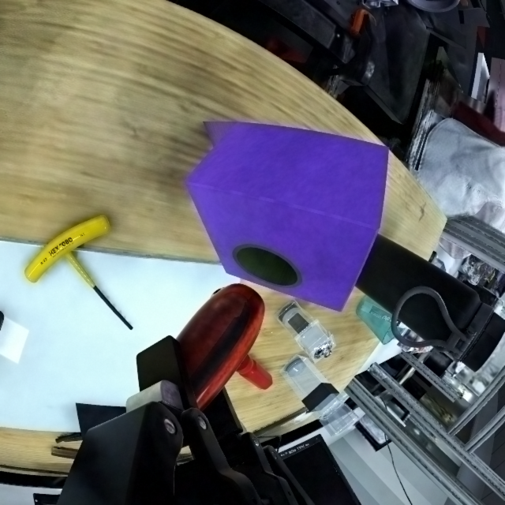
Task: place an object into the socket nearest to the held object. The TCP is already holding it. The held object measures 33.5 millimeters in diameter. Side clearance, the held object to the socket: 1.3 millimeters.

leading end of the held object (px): [250, 292]
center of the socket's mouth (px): [266, 267]
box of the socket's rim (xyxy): [236, 247, 297, 285]
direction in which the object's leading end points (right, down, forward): [0.53, -0.67, 0.52]
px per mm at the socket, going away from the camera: 0.8
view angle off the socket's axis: 65.1°
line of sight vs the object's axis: 66.1°

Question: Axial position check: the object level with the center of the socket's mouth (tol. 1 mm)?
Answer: no
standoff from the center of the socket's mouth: 14 mm
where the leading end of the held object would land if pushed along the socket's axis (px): [261, 270]
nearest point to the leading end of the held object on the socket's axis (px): [255, 290]

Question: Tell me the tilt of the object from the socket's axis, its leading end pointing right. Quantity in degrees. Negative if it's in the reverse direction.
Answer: 8.6

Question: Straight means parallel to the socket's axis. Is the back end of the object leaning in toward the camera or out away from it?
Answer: toward

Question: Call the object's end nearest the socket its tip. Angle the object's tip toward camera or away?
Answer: toward

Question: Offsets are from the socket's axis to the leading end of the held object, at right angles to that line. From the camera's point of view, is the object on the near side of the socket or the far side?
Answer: The far side.

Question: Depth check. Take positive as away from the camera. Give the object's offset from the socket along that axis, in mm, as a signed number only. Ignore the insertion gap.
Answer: +6
